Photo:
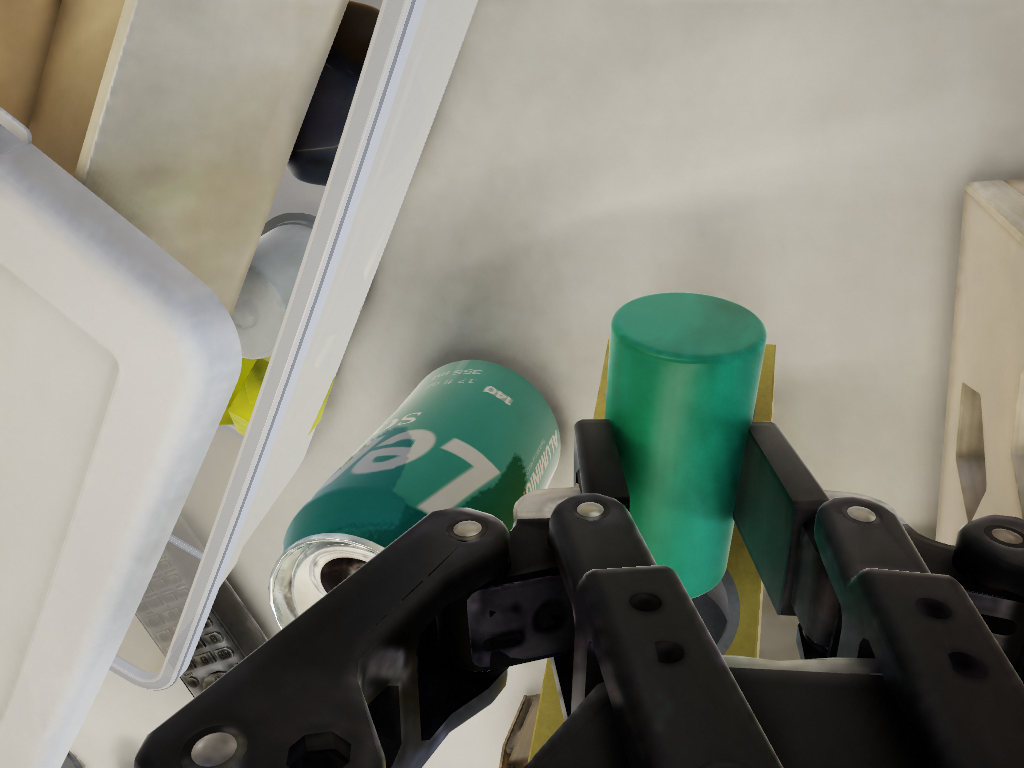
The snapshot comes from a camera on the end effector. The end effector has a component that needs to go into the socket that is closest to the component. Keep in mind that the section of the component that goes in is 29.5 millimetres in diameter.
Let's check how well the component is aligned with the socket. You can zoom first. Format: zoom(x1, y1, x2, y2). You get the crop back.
zoom(280, 180, 850, 750)
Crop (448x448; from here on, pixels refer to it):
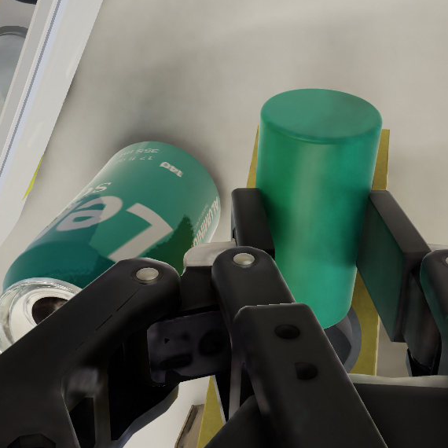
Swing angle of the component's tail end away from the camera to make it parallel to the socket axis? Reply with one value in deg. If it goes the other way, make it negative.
-24
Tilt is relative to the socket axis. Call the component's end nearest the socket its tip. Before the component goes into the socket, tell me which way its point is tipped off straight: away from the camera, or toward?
Toward
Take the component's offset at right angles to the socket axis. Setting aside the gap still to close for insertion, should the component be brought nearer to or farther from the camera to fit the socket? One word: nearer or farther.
nearer
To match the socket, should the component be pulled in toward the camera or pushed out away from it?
Pulled in
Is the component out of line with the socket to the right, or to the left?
right
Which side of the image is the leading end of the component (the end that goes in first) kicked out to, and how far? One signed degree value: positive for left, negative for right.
15°
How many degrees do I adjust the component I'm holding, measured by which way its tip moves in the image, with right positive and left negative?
15°
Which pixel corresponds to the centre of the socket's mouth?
(302, 334)
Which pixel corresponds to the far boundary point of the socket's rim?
(290, 289)
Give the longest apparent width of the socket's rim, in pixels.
99 px
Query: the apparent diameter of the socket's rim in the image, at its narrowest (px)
95 px
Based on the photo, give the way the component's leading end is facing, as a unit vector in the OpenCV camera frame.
[0.01, 0.86, 0.51]
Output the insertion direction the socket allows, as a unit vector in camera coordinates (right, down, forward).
[0.24, 0.54, 0.80]
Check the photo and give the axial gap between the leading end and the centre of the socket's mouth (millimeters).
19 mm
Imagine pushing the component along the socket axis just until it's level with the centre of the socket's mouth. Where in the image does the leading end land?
(304, 317)
